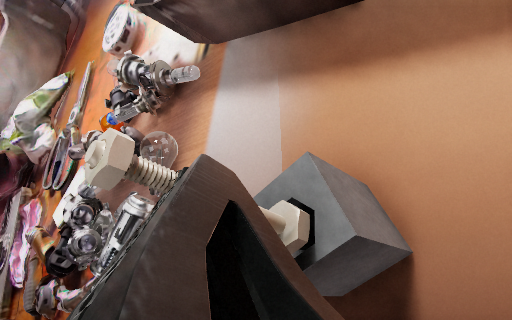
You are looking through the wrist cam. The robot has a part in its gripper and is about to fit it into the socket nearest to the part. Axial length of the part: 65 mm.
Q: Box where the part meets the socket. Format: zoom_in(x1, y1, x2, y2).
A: zoom_in(70, 50, 340, 320)
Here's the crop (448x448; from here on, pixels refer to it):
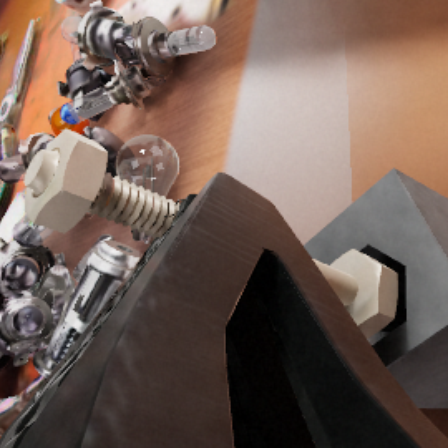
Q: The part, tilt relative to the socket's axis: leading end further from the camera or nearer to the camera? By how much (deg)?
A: 4° nearer
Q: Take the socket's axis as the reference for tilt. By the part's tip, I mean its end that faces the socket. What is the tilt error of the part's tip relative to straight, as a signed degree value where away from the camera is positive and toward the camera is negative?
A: -4°
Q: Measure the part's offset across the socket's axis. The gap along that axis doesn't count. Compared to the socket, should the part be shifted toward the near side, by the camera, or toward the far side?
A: Toward the far side, 2.8 mm.
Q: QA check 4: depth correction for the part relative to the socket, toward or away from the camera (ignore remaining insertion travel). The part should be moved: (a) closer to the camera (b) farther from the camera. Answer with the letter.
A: b
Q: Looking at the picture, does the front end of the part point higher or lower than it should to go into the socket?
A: lower
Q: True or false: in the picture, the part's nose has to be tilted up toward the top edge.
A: True
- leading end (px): [367, 298]
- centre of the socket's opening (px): [367, 294]
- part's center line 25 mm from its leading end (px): [274, 262]
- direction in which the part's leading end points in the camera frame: [0.68, 0.37, 0.63]
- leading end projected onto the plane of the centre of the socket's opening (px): [377, 301]
